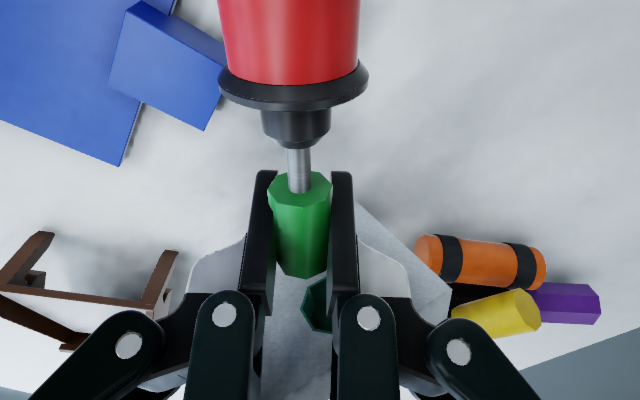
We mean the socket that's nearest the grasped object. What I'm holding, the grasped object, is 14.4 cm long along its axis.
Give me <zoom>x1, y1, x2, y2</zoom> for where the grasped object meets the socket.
<zoom>170, 50, 490, 370</zoom>
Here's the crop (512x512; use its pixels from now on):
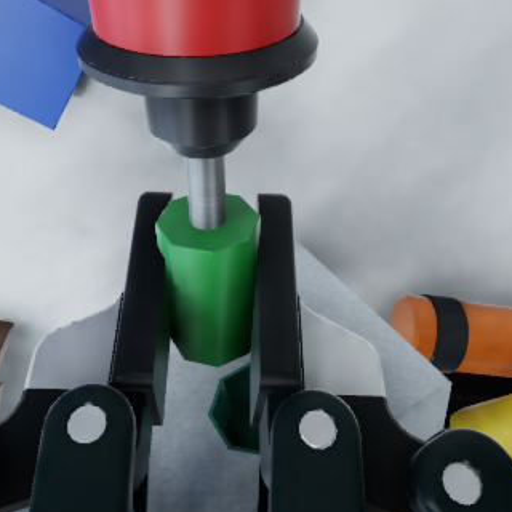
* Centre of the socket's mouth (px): [263, 404]
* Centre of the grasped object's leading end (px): [214, 332]
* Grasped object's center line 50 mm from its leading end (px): [201, 91]
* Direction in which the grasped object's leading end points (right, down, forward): [0.01, 0.78, 0.63]
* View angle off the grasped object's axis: 41.4°
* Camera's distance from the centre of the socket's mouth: 11.8 cm

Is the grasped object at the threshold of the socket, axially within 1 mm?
No
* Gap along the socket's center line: 17.3 mm
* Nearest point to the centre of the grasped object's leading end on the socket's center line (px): [253, 352]
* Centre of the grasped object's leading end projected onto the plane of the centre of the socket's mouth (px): [227, 384]

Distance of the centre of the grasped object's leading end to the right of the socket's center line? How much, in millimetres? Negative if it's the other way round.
-6.4

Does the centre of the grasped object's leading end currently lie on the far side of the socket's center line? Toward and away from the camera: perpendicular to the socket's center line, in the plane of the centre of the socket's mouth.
Yes

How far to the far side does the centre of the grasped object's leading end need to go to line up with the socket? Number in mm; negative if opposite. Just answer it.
-7.0
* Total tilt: 7.8°
